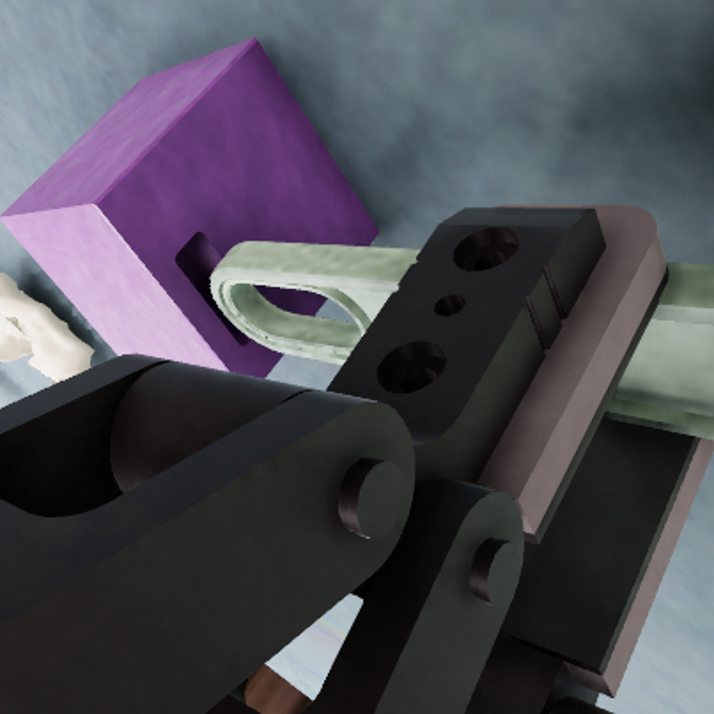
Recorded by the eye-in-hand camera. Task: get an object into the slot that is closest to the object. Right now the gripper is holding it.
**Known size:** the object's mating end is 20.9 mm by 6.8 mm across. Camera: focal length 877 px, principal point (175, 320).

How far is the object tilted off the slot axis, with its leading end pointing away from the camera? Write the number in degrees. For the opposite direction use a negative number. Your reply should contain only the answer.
-7.8

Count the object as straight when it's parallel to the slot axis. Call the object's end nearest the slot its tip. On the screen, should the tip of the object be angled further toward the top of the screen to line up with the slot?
No

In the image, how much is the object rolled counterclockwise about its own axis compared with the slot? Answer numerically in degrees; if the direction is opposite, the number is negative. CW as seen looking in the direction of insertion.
+0.4

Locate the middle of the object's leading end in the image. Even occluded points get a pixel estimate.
(227, 293)

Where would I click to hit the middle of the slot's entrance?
(221, 290)

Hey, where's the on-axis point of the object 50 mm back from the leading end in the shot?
(500, 329)

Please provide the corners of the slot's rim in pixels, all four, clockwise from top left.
(199, 228), (267, 319), (243, 349), (172, 258)

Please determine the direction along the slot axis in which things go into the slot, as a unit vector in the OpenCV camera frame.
[-0.55, -0.04, 0.84]

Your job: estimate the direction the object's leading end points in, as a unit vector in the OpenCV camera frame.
[-0.65, -0.12, 0.75]

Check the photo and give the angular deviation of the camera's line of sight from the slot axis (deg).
36.3 deg

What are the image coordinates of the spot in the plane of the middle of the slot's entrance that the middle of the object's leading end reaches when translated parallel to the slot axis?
(222, 293)

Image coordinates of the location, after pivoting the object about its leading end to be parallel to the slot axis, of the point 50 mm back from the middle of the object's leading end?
(470, 299)

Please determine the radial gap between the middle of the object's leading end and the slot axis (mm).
0 mm
